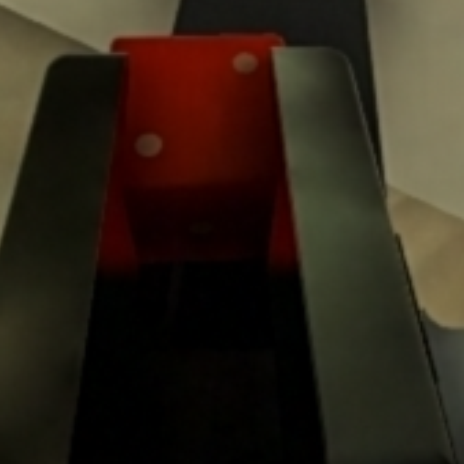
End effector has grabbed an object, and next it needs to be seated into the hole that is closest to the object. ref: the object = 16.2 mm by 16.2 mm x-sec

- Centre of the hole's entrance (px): (254, 274)
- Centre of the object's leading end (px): (201, 192)
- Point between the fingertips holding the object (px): (200, 134)
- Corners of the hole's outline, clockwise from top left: (182, 207), (335, 216), (340, 354), (159, 341)
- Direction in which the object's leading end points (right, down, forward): [-0.03, 0.55, 0.83]
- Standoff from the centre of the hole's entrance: 10 mm
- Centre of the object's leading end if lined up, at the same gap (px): (257, 214)
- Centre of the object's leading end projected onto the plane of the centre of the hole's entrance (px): (202, 251)

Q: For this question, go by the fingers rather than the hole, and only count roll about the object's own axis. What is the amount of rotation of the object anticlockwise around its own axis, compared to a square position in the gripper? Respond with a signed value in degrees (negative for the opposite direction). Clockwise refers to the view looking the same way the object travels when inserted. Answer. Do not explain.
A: 1

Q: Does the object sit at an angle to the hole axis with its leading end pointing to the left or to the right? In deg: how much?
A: 1 degree left

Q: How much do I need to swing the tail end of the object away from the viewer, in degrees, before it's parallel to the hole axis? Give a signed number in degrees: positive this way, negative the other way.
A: 14

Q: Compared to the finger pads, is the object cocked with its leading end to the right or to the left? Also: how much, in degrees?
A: 0 degrees

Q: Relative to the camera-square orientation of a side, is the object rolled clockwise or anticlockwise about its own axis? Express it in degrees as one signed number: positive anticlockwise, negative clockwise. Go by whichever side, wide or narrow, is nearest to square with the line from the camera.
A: 0

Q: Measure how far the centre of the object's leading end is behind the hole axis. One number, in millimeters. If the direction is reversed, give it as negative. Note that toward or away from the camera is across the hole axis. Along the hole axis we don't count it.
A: 3

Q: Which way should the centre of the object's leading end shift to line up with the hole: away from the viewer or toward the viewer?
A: Toward

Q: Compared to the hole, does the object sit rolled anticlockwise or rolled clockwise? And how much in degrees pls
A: 7 degrees anticlockwise

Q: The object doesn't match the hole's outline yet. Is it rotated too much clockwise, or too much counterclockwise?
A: It's rotated too much counterclockwise.
